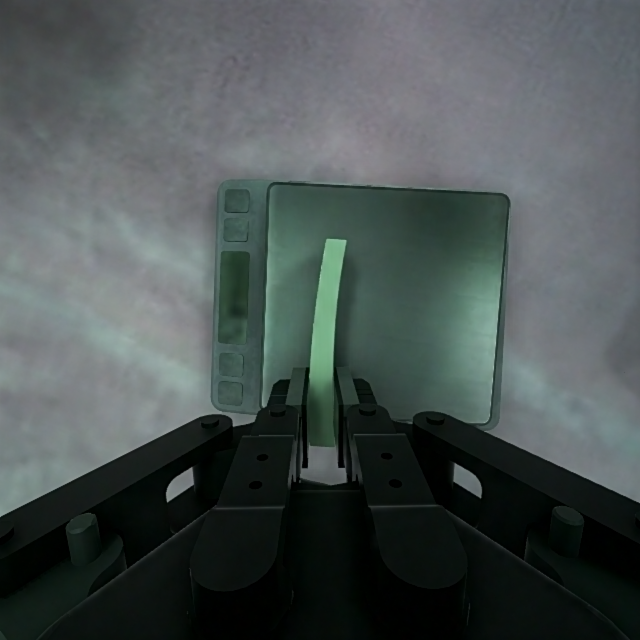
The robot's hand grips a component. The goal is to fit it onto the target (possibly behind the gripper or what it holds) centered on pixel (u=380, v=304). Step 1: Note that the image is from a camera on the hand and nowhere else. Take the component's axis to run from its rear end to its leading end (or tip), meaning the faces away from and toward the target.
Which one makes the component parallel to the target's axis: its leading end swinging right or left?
Right
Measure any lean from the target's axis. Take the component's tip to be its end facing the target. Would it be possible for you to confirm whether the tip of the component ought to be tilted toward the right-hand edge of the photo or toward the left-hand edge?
It ought to be tilted toward the right-hand edge.
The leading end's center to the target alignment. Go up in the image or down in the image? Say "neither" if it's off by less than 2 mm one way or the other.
Up
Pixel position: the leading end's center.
(325, 338)
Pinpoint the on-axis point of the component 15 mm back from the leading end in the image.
(325, 343)
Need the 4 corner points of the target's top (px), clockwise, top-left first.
(266, 179), (512, 191), (494, 430), (253, 413)
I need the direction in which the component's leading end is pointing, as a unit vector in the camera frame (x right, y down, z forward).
[-0.01, -0.09, 1.00]
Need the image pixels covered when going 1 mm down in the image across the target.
2.4
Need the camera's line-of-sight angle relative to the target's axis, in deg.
7 deg
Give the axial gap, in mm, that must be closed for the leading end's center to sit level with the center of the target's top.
Can't tell exactly from nearly end-on: about 0 to 13 mm. A look from the side would settle it.
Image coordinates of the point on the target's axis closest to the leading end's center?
(381, 304)
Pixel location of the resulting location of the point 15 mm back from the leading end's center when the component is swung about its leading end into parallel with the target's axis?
(324, 341)
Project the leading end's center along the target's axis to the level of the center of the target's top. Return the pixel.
(325, 337)
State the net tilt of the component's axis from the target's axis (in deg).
5 deg
